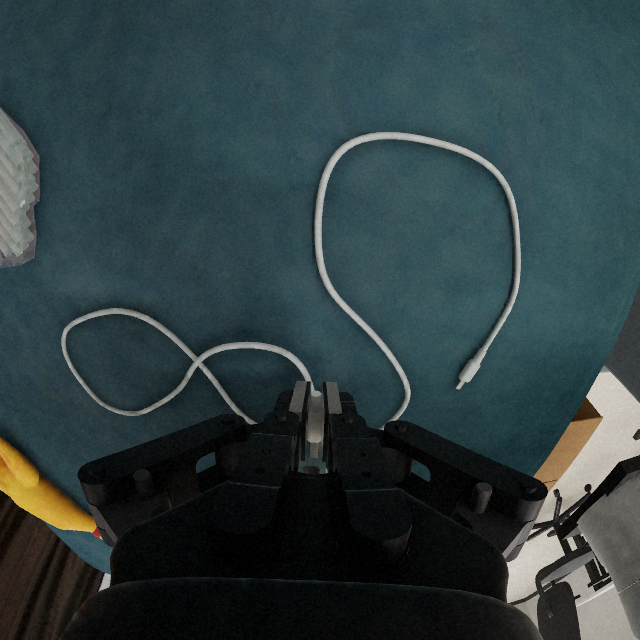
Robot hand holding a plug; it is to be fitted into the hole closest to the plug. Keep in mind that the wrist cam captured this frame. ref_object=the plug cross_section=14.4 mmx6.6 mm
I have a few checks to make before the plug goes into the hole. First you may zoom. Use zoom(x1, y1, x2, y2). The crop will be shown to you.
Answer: zoom(230, 370, 390, 530)
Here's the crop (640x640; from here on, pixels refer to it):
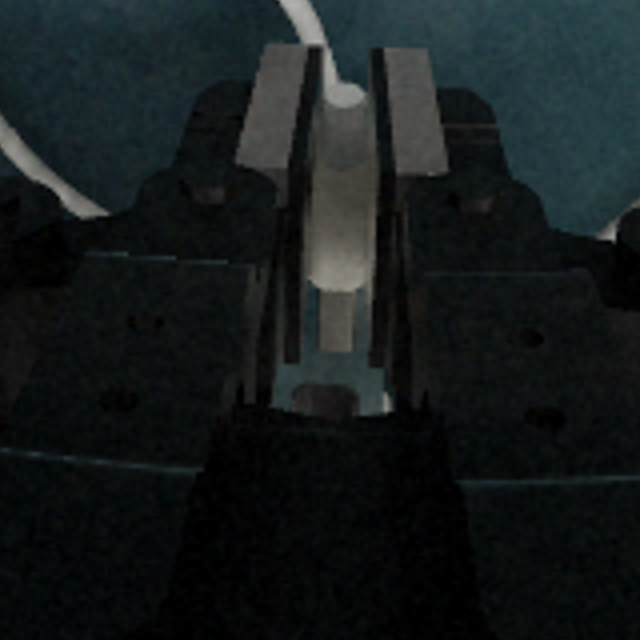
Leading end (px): x=336, y=313
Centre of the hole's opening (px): x=324, y=437
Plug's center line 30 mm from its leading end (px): x=342, y=140
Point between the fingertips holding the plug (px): x=342, y=145
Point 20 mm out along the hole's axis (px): x=340, y=342
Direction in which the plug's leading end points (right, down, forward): [-0.03, 0.88, 0.48]
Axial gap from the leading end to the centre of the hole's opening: 14 mm
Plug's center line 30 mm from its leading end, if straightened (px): x=362, y=140
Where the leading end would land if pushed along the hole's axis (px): x=326, y=378
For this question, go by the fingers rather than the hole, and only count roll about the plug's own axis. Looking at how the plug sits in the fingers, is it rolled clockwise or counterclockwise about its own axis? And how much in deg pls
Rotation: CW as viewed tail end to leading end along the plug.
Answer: 0 deg
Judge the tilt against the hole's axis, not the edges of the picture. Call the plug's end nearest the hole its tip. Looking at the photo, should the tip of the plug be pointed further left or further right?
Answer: It should be pointed further left.
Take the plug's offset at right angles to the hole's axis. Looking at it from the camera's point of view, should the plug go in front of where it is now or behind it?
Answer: front
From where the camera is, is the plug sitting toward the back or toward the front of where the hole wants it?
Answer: back
